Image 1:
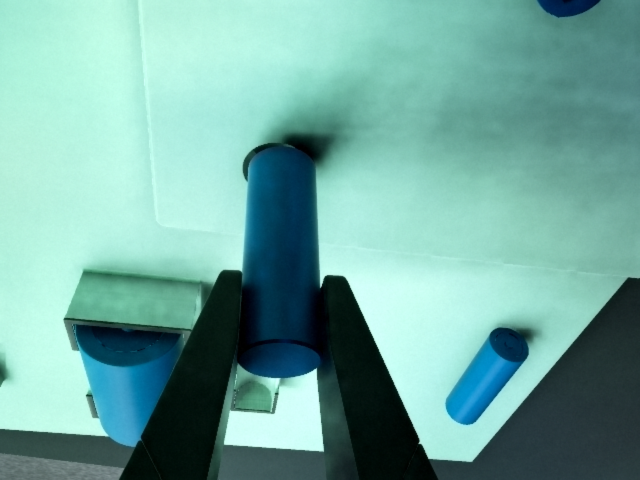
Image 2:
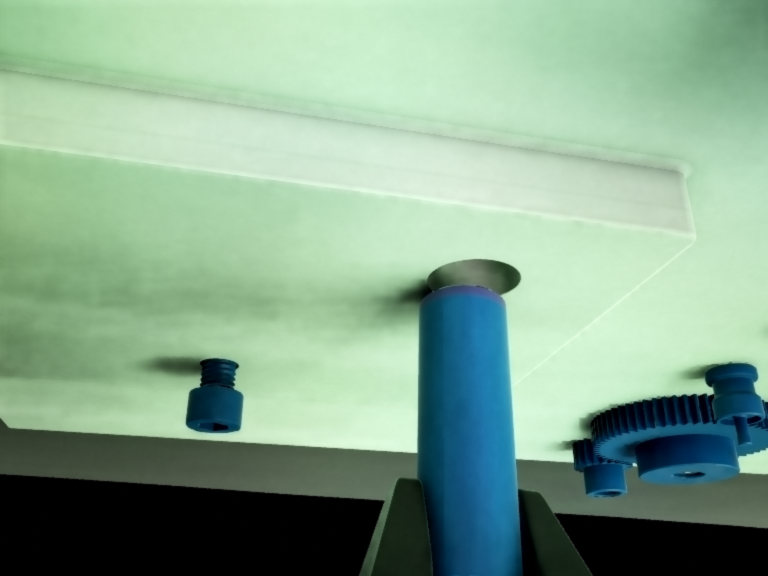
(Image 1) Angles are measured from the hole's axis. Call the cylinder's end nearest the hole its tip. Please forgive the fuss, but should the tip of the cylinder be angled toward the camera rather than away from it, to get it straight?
No
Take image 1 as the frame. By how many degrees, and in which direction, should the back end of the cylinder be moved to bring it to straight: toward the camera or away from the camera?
6.3°, toward the camera
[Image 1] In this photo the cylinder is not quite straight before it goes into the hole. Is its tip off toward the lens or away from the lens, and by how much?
Toward the lens, 6.3°
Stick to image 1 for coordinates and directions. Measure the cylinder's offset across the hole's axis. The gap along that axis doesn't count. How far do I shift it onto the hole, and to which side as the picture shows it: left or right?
1.2 mm to the left
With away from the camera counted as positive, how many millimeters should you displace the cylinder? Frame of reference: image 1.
3.5 mm
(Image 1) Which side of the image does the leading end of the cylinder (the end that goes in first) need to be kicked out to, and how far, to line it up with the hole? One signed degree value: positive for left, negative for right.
-2.9°
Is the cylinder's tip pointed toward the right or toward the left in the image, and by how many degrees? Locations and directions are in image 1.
Toward the left, 2.9°
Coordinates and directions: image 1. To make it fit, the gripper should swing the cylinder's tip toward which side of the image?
Right
